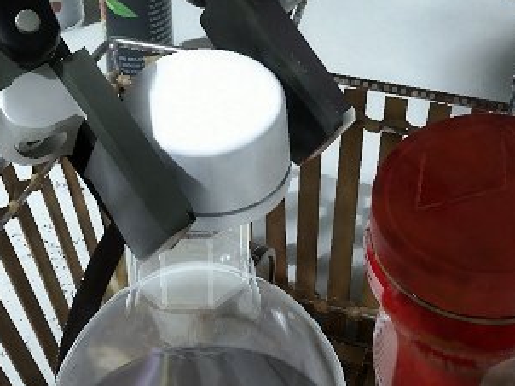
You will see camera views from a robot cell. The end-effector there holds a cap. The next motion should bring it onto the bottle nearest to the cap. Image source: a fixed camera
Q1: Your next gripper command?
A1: Tilt the cap's top 8° away from the camera, pivoting on its bottom. Move the cap 4.9 mm left and 0.8 mm towards the camera. Then slide it straight on.
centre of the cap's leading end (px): (210, 172)
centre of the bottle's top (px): (187, 203)
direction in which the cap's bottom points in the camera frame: [0.09, 0.76, 0.64]
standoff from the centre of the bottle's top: 6.7 mm
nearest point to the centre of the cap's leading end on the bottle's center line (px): (185, 176)
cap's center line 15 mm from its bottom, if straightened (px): (208, 109)
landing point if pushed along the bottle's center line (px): (211, 200)
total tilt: 8°
